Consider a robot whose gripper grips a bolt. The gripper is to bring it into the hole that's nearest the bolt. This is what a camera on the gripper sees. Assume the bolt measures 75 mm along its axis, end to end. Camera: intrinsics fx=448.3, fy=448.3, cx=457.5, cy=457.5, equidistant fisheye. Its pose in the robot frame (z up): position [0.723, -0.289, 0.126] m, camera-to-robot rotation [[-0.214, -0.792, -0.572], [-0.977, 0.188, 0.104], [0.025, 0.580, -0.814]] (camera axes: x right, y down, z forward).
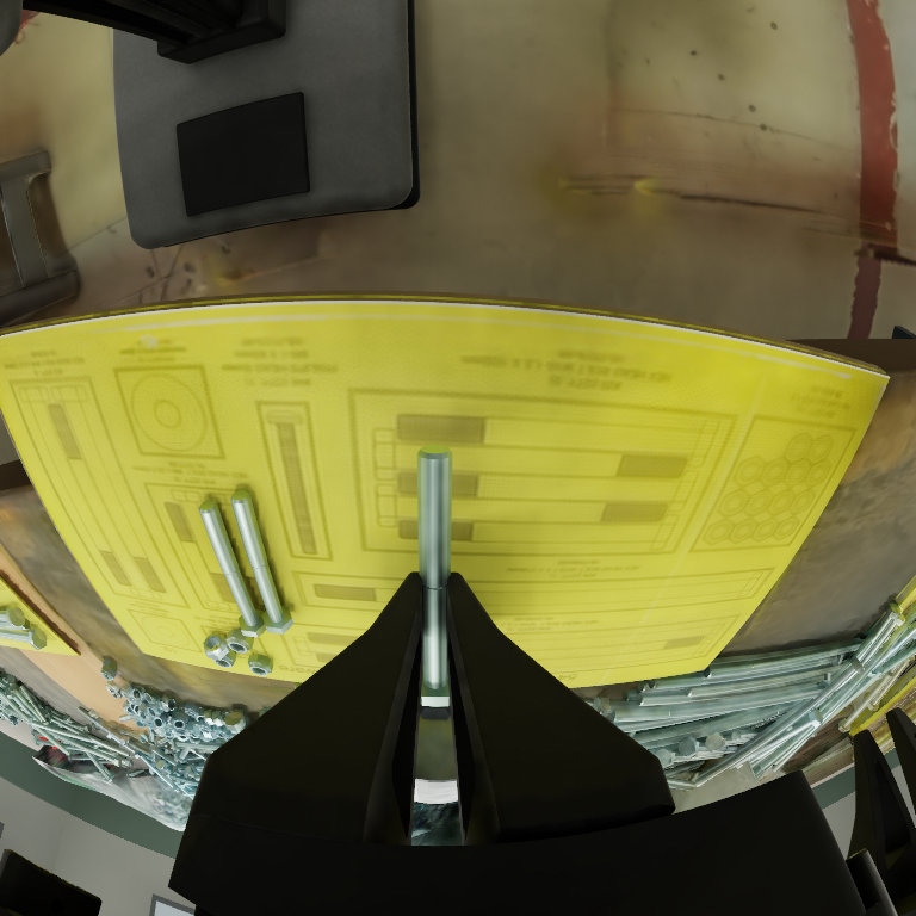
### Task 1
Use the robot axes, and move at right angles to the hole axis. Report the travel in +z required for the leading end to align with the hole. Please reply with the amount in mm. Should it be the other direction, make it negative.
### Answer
-5.4

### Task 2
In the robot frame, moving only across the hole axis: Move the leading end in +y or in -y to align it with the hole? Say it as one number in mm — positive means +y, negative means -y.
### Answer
-0.1

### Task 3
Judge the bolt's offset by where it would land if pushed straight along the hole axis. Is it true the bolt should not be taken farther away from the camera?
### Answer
No

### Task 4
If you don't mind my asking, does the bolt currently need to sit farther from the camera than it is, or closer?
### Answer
farther

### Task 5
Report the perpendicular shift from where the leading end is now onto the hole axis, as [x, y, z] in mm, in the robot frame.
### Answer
[0.0, -0.1, -5.4]

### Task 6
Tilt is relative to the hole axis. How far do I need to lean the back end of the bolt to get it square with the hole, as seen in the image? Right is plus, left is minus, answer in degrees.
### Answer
2°

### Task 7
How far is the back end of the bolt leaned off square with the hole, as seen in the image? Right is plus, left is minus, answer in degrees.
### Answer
-2°

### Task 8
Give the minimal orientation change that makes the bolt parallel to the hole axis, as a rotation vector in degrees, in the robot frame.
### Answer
[-4, -16, -1]

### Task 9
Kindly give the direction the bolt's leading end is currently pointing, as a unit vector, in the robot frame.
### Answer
[-0.93, 0.23, 0.28]

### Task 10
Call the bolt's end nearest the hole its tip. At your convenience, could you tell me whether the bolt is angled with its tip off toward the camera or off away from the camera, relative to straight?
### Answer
Toward

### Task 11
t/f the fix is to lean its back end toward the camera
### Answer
true
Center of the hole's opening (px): (435, 701)
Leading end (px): (435, 691)
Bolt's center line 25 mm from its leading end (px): (435, 631)
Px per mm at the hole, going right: 3.0
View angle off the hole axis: 23°
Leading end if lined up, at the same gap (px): (436, 676)
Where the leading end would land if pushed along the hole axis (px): (435, 715)
